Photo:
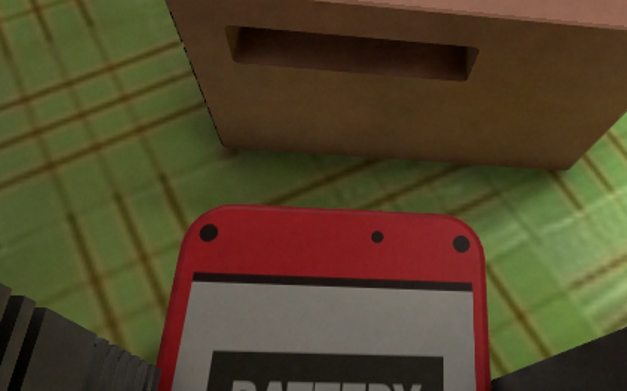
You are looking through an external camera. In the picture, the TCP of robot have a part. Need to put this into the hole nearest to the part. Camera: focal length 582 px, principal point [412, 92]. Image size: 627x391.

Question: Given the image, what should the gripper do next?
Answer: It's lined up and straight, so slide it straight in.
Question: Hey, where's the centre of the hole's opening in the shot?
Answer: [353, 55]
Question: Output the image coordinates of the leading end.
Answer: [339, 218]
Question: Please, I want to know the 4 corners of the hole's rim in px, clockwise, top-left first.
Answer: [223, 24], [480, 47], [466, 82], [233, 62]
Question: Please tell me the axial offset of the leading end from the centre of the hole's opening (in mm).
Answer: 31.9
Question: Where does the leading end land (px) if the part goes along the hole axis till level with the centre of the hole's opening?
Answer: [353, 54]
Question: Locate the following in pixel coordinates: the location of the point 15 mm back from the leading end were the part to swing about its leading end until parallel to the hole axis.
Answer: [331, 314]
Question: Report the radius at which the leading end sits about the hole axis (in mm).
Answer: 0.2
